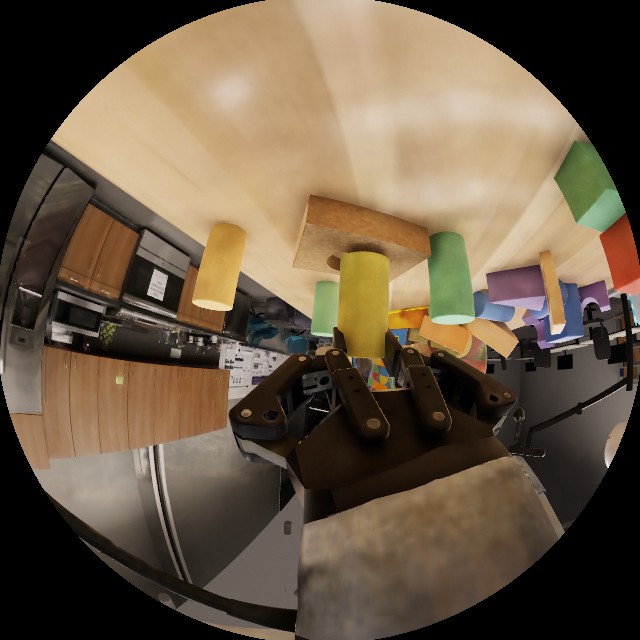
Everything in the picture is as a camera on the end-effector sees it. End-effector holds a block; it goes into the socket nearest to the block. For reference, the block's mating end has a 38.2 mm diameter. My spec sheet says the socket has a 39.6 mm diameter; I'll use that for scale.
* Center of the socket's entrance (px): (349, 263)
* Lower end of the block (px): (365, 259)
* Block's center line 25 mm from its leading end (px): (364, 290)
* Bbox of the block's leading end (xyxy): [340, 250, 389, 266]
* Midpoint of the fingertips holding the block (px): (360, 337)
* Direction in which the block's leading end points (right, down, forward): [0.07, -1.00, 0.06]
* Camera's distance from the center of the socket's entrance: 19.6 cm
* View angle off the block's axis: 71°
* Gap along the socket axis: 5 mm
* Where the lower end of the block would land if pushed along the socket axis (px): (365, 254)
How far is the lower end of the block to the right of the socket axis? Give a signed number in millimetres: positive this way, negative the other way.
13
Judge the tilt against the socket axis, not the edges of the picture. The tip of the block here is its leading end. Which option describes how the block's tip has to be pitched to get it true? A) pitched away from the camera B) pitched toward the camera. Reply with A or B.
A
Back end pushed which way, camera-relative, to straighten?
Toward the camera.
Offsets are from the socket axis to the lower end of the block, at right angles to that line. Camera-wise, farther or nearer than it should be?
Nearer
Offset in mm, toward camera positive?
18 mm
